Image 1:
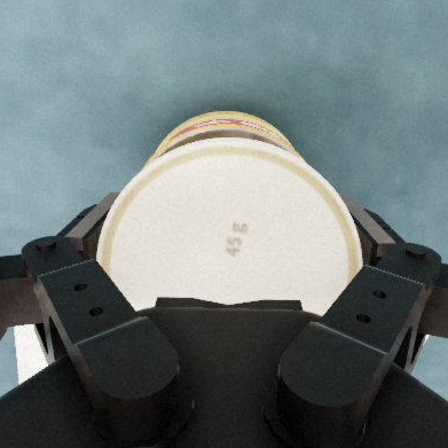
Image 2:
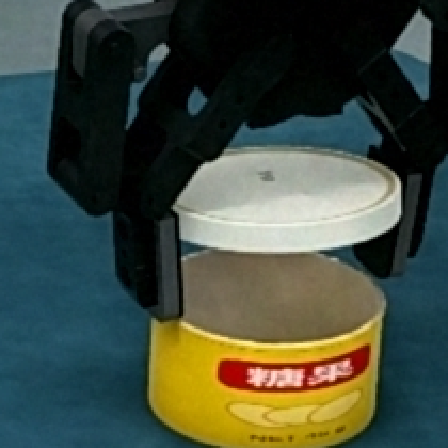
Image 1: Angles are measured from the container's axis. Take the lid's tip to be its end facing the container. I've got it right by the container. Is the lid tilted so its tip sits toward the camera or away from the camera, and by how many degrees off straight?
Tip away from the camera, 7°

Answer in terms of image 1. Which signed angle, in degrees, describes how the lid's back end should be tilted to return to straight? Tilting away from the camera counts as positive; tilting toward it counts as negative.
+7°

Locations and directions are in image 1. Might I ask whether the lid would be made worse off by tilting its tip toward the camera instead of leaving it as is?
No

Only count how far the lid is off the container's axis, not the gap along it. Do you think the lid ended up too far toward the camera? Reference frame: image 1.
No
